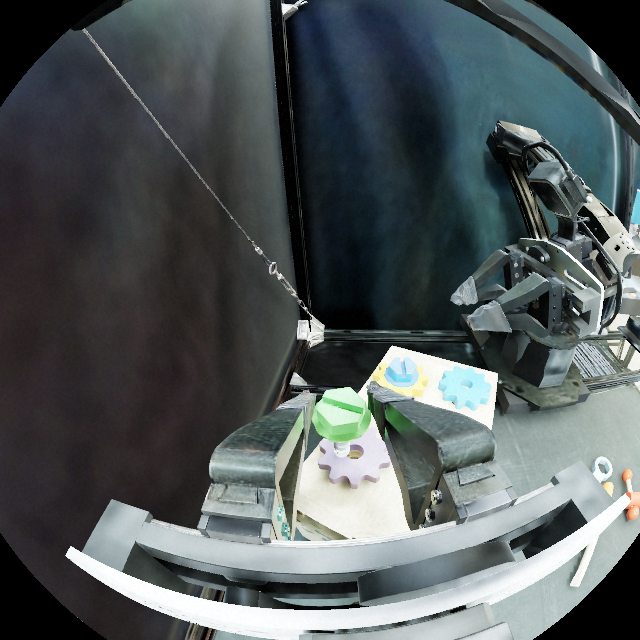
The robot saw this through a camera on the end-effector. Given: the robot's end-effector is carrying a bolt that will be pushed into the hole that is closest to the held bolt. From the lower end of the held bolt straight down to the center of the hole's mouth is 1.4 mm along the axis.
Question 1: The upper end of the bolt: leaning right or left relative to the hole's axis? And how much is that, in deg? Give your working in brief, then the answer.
Bottom at (341, 450)
50 mm back along its center line: (341, 415)
If it were straight, that would be at (339, 405)
The difference has a component of 1.8 px right
At about 1.74 px/mm, that's 1.8 / 1.74 = 1.0 mm
Its upper end leans asin(1.0 / 50) = 1° that way, so its bottom points left
Answer: right, 1°
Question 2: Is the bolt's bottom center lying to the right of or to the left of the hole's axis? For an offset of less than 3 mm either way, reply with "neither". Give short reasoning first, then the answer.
Bottom at (341, 450), hole at (354, 451)
Gap along the axis ≈ 1.4 mm
Pushed straight in, it lands at (341, 451)
Its miss has a component of 12.6 px left
Scale that way ≈ 1.39 px/mm
Offset = 12.6 / 1.39 = 9.1 mm
Answer: left
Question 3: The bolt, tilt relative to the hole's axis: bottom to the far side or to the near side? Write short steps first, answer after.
If it were straight, the bolt would be seen about 32° from end-on
It's seen about 24° from end-on
Its upper end leans 32 - 24 = 8° to the near side, so its bottom points to the far side
Answer: far side
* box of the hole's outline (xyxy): [345, 444, 363, 459]
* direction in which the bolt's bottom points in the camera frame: [0.07, 0.79, 0.61]
